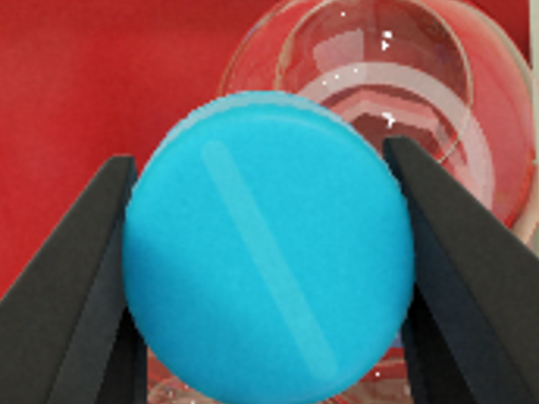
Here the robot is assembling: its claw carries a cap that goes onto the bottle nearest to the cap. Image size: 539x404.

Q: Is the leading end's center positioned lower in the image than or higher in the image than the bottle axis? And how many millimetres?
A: Lower, 1.2 mm
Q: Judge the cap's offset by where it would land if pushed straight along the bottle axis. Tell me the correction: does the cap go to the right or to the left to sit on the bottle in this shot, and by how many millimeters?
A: To the right, 13.3 millimeters
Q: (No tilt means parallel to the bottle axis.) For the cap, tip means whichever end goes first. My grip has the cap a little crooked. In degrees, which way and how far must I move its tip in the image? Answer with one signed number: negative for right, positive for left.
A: -8°
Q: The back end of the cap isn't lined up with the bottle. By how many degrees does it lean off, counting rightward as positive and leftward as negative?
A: +8°
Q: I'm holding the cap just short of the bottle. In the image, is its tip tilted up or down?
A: Down
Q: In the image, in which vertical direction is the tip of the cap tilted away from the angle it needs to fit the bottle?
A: Down
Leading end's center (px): (263, 219)
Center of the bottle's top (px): (378, 201)
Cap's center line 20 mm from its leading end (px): (268, 257)
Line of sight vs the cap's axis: 10°
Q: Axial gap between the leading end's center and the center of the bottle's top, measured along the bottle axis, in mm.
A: Hard to tell when looking along the axis: probably 0 to 13 mm. A look from the side would help.
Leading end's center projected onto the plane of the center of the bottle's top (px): (268, 208)
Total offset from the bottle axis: 13.4 mm
